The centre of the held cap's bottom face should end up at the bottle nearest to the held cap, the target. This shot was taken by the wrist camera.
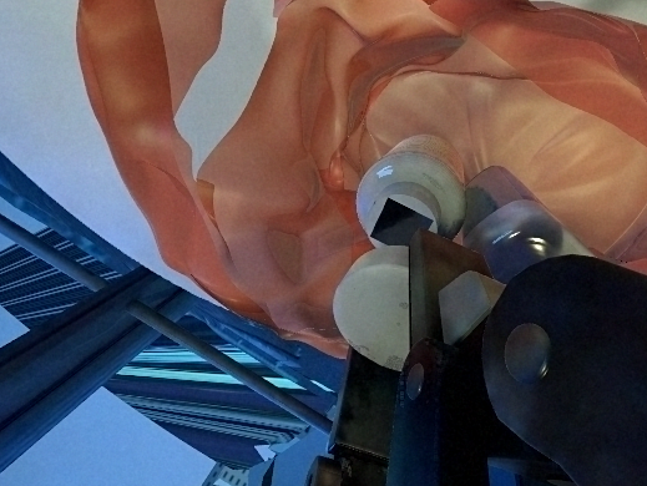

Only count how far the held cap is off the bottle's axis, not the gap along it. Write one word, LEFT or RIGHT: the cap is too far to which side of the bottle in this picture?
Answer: RIGHT

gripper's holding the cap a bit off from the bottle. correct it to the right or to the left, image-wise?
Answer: to the left

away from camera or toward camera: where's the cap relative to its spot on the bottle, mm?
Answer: away from camera, 5.6 mm

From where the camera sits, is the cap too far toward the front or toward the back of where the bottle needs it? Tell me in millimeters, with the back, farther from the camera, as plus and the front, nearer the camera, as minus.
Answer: +5.6 mm
